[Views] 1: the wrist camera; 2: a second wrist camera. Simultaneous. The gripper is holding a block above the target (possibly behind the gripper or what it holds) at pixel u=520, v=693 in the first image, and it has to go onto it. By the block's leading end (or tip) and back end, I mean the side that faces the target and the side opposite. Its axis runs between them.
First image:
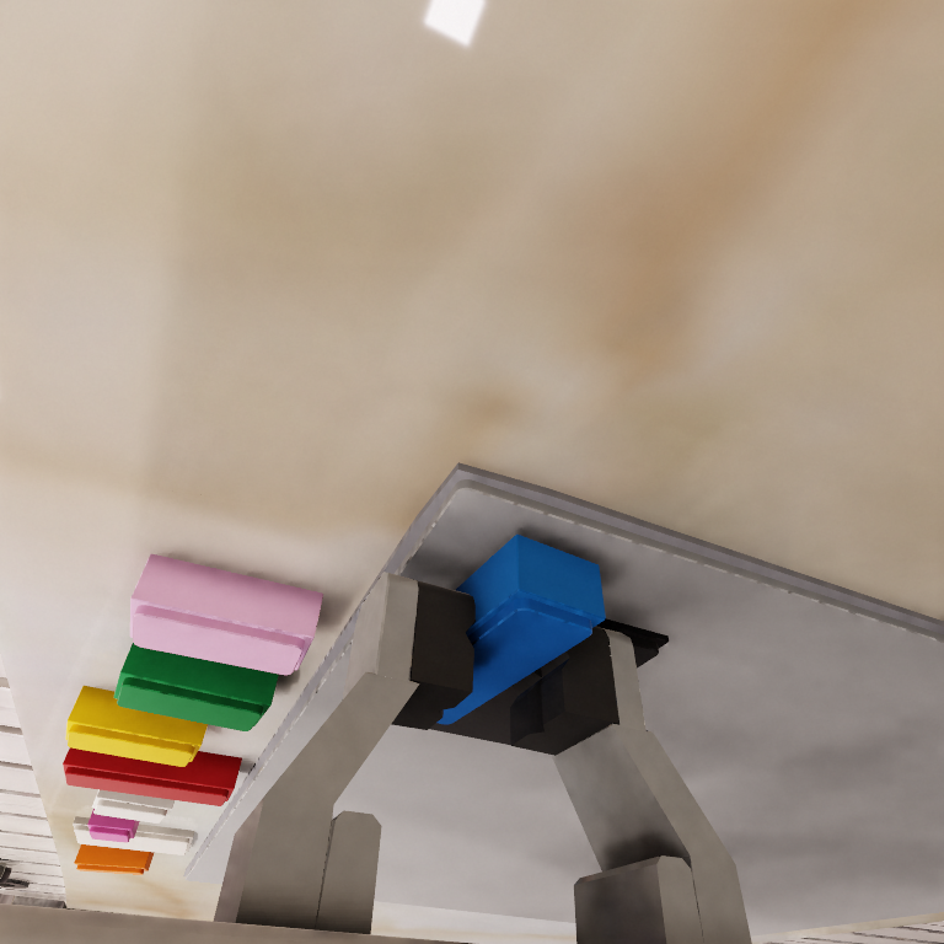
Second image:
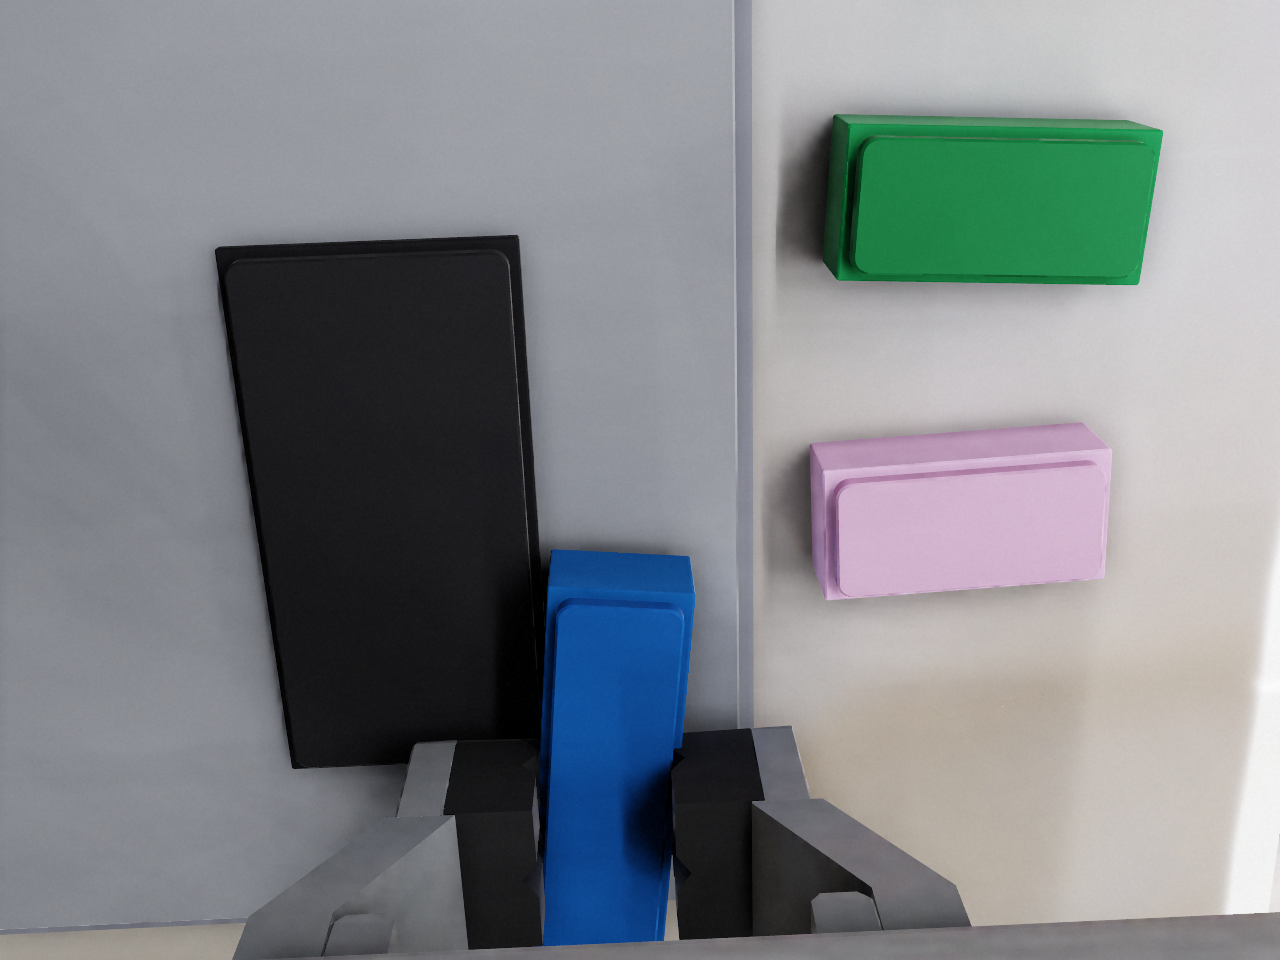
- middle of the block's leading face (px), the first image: (480, 614)
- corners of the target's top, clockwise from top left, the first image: (407, 725), (527, 615), (664, 652), (515, 747)
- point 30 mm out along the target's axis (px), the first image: (523, 848)
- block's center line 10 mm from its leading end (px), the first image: (479, 667)
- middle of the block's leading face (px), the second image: (608, 734)
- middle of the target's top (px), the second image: (394, 529)
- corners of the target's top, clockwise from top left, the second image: (218, 260), (509, 249), (544, 759), (294, 771)
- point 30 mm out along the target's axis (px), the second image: (348, 659)
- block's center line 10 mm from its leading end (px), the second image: (608, 782)
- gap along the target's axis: 0 mm
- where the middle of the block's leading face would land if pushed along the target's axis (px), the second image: (608, 733)
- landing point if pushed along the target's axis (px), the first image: (480, 613)
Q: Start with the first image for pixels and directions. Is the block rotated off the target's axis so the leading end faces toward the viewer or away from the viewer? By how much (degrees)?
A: 0°
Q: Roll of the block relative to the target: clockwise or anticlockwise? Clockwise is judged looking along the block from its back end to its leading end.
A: clockwise
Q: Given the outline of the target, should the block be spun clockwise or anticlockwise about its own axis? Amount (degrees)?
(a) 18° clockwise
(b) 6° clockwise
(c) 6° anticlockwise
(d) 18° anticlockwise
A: c
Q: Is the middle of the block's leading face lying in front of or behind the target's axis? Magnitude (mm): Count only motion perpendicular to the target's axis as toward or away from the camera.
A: in front, 35 mm
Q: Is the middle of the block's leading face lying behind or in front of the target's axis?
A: in front
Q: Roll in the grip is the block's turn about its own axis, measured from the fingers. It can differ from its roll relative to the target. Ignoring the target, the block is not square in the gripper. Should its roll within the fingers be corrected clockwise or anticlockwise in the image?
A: Anticlockwise
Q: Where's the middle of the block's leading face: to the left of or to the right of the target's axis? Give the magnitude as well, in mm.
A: left, 8 mm
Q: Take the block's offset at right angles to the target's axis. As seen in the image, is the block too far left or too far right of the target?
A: Too far left
